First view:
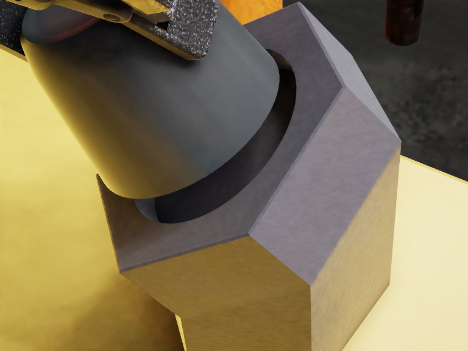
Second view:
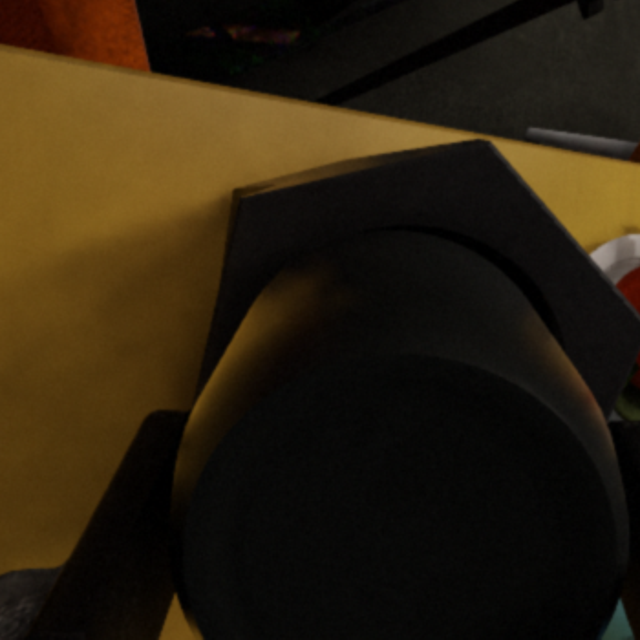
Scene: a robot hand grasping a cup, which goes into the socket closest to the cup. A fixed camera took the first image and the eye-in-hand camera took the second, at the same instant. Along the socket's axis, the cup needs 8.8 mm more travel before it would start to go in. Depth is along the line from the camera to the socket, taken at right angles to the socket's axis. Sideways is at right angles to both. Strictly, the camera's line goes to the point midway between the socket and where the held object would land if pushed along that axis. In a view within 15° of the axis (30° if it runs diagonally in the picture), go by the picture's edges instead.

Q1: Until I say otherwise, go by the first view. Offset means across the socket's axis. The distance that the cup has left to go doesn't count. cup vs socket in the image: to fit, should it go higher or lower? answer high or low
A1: high
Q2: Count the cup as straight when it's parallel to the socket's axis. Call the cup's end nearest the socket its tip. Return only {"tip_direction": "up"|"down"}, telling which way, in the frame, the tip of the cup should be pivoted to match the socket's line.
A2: {"tip_direction": "up"}
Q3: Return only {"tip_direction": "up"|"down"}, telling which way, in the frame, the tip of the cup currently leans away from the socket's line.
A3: {"tip_direction": "down"}
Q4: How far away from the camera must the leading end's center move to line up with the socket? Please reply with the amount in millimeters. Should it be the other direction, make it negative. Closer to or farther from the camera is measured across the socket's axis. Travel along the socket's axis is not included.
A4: -3.5
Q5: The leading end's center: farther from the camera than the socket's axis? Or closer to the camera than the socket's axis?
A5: Farther
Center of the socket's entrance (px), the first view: [210, 133]
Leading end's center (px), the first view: [188, 121]
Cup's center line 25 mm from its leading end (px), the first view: [152, 74]
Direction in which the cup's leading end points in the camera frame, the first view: [0.52, 0.66, 0.55]
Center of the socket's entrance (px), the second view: [411, 373]
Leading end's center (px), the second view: [393, 387]
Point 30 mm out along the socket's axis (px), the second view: [406, 433]
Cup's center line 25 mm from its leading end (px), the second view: [394, 425]
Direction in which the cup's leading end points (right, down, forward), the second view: [-0.03, -0.11, 0.99]
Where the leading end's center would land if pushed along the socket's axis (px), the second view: [396, 372]
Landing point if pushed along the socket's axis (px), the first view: [203, 133]
